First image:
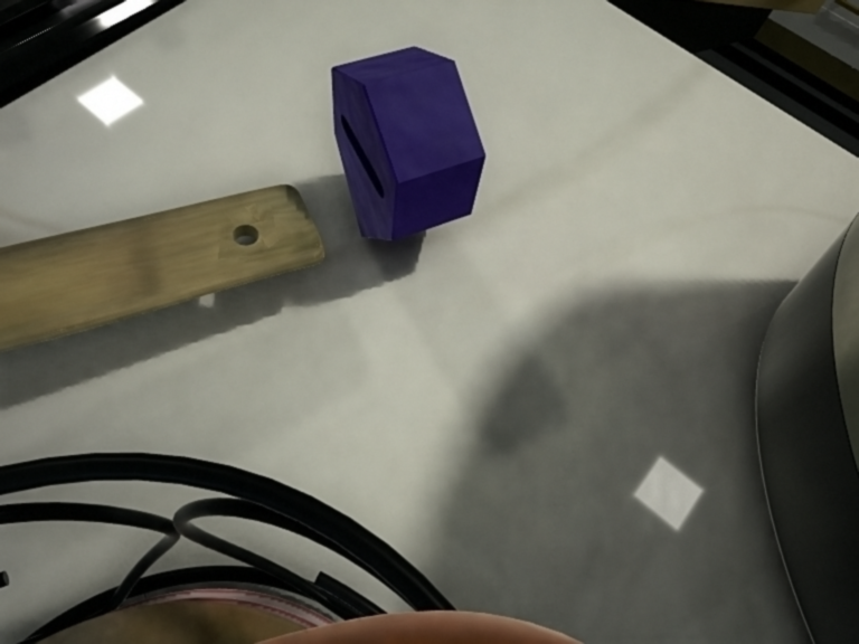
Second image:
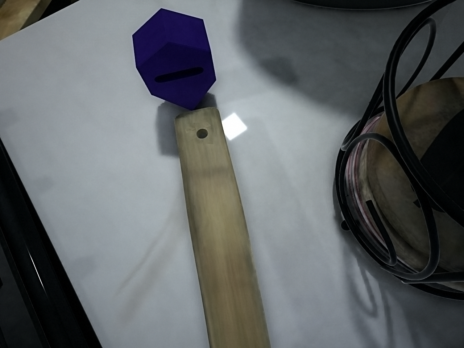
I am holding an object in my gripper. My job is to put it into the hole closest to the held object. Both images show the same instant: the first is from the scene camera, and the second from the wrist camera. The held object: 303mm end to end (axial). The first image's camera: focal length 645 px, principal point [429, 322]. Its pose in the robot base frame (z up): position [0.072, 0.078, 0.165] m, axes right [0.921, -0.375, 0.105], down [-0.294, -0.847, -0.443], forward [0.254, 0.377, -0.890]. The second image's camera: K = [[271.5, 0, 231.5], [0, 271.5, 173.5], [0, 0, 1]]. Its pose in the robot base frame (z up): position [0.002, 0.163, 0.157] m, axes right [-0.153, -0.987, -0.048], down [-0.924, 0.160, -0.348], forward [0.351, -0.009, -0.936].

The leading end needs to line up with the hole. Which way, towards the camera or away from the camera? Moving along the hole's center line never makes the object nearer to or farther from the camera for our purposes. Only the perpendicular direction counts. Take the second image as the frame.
Towards
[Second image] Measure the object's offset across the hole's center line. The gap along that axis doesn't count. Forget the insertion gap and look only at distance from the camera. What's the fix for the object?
Move it toward the camera.
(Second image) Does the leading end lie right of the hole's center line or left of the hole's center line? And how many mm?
5.2 mm right
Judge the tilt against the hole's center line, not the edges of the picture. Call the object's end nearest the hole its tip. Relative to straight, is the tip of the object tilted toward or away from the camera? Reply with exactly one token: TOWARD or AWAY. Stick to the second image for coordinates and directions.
AWAY
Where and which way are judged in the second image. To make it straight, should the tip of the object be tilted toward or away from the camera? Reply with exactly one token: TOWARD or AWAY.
TOWARD
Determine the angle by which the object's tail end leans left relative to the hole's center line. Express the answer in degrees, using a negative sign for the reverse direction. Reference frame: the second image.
0.5
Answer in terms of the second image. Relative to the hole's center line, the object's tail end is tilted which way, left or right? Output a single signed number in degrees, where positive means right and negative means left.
-0.5
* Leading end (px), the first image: [309, 220]
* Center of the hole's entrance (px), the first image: [361, 155]
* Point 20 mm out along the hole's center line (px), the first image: [286, 178]
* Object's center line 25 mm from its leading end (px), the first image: [214, 244]
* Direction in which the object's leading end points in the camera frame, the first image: [0.88, -0.29, 0.38]
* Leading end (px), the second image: [196, 112]
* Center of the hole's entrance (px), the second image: [179, 75]
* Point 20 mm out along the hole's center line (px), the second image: [184, 104]
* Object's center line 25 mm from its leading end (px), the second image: [202, 147]
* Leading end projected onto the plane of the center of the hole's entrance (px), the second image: [191, 89]
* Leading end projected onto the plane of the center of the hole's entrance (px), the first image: [367, 202]
